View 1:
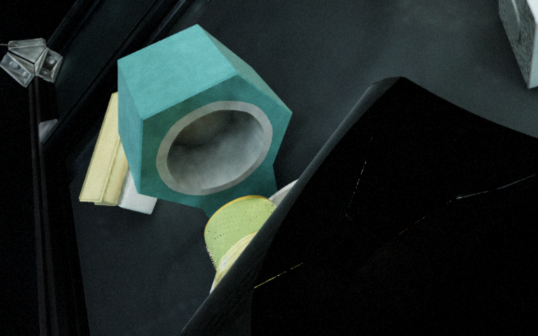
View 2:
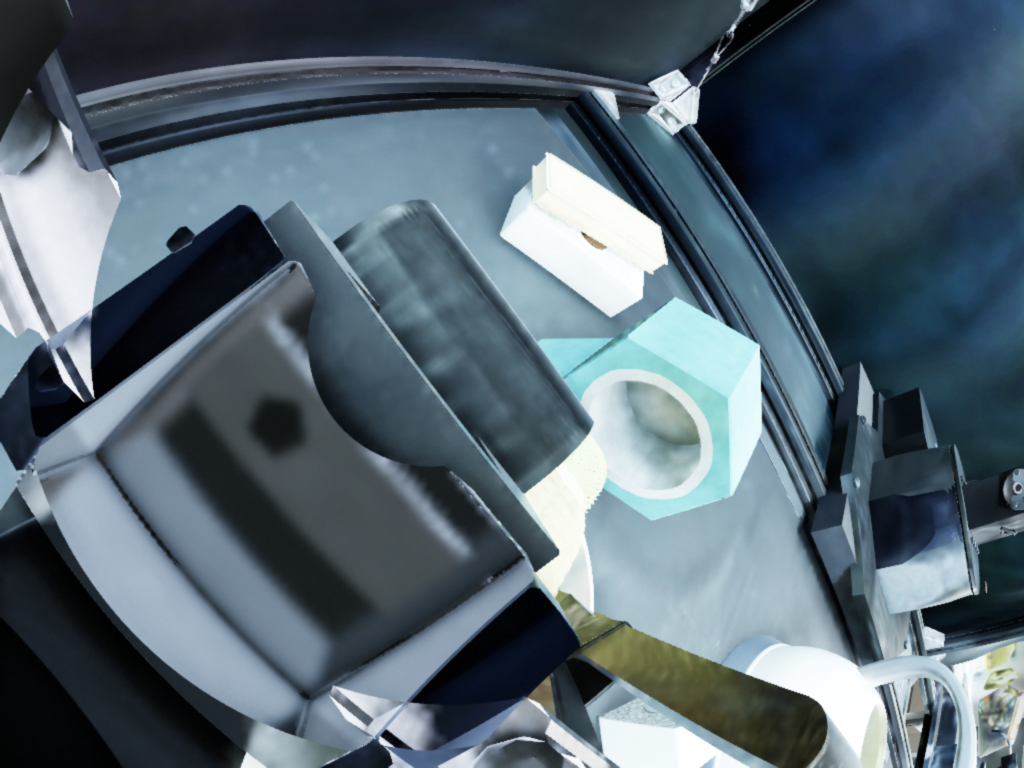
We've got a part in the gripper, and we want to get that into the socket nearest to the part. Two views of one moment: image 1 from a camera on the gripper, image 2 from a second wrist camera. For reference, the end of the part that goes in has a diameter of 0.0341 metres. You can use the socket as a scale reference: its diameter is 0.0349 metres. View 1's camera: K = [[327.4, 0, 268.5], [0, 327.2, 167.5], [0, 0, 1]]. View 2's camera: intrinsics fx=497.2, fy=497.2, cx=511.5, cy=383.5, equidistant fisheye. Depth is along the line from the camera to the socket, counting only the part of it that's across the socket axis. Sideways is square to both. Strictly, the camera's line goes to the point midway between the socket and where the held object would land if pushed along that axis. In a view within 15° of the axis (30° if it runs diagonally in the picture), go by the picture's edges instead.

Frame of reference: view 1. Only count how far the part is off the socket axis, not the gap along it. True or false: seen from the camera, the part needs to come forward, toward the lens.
True
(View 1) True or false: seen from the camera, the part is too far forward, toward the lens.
False
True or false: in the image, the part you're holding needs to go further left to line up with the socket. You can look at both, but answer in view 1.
False
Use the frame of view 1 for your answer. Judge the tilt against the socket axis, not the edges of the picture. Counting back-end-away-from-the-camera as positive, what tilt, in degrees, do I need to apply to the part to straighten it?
5 degrees
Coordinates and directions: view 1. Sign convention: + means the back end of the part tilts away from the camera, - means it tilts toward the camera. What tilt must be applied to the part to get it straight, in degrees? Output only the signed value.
+5
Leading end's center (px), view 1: (240, 222)
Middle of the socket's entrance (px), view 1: (218, 152)
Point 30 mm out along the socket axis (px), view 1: (257, 218)
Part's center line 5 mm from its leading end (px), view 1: (246, 234)
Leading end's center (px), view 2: (562, 458)
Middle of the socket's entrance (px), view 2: (641, 438)
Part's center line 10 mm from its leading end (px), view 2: (542, 481)
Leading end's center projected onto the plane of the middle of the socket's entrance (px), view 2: (604, 418)
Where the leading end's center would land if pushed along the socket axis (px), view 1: (216, 177)
